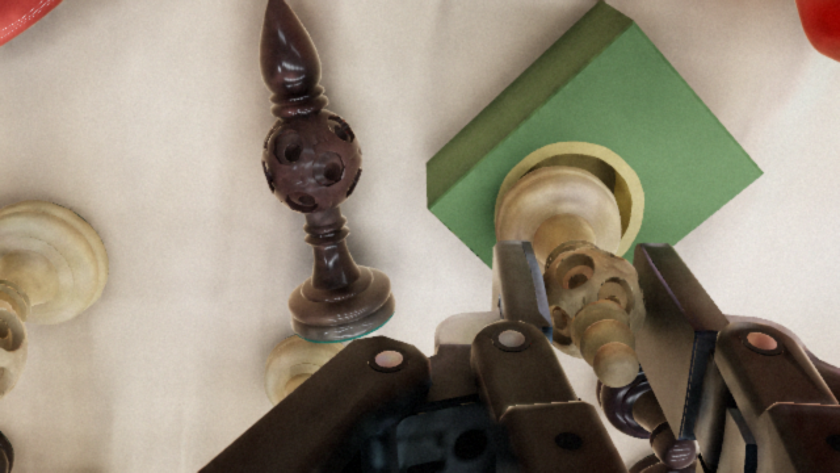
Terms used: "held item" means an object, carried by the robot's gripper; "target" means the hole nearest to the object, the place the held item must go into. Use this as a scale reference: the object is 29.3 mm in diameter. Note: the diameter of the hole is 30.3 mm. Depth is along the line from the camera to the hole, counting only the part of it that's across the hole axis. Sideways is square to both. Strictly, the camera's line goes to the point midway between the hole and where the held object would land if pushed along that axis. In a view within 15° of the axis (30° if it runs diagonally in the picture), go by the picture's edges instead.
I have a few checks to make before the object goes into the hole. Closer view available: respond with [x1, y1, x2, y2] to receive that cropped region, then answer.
[380, 60, 790, 470]
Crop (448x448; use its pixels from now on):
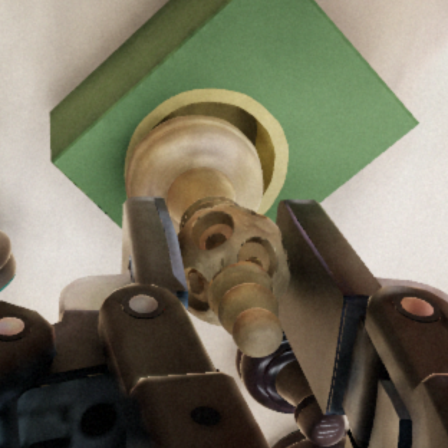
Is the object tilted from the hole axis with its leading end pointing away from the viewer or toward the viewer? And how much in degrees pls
0°
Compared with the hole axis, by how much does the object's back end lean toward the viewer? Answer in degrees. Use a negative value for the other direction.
0
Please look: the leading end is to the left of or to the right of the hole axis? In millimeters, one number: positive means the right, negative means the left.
-3.8
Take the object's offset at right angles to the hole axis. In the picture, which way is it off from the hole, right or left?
left
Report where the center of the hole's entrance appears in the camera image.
[206, 166]
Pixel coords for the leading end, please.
[191, 176]
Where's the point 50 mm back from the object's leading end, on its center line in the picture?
[238, 292]
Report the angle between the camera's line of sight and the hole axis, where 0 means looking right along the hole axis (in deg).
24°
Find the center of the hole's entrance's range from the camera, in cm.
19.9 cm
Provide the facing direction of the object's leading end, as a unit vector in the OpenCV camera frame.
[0.00, -0.40, 0.91]
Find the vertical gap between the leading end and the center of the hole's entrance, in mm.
3.0 mm
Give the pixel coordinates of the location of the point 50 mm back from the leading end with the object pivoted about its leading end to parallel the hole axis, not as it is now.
[238, 290]
